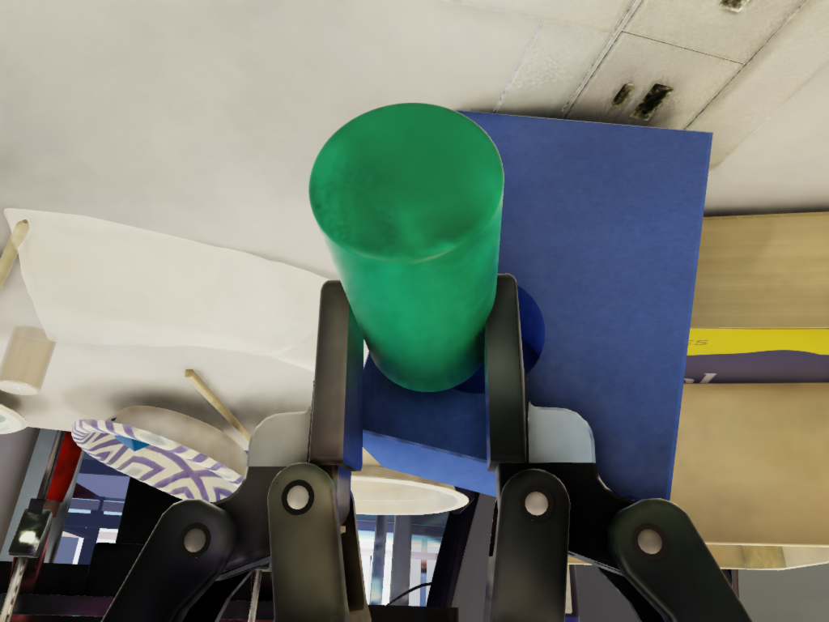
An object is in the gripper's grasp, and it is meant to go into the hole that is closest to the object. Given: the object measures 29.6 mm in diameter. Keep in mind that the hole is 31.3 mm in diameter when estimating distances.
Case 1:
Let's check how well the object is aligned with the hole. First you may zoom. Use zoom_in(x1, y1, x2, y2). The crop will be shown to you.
zoom_in(270, 70, 640, 440)
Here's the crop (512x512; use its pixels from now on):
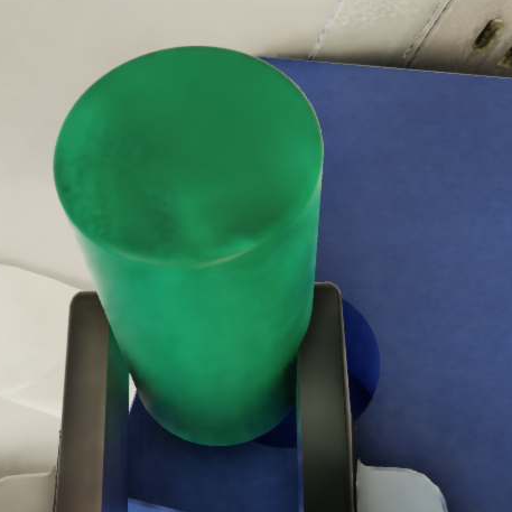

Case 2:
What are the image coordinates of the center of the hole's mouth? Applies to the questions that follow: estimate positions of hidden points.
[289, 362]

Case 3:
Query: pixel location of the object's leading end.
[220, 364]

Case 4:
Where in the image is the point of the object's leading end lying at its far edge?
[200, 291]

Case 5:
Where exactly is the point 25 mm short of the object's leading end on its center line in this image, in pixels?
[208, 295]

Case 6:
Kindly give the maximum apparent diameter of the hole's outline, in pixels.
179

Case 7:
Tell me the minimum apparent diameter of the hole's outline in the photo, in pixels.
161

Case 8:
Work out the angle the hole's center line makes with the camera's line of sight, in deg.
25

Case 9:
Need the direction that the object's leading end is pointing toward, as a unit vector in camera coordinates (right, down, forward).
[0.09, 0.43, 0.90]

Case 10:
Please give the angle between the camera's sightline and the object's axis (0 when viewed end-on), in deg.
24

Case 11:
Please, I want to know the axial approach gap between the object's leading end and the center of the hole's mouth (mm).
6.0

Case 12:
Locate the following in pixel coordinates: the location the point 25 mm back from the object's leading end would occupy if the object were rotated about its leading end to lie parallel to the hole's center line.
[193, 293]

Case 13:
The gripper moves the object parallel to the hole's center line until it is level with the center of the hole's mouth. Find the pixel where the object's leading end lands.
[225, 378]

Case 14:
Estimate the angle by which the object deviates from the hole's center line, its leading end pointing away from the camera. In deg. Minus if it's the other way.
+2

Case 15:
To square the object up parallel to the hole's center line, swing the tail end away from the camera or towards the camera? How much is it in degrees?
2 deg away

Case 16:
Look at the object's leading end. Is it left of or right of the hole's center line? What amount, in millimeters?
11.5 mm left

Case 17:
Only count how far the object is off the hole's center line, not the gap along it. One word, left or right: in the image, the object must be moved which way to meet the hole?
right

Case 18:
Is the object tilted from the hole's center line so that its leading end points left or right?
Left

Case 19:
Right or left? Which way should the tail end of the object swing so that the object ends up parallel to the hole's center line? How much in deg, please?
5 deg left
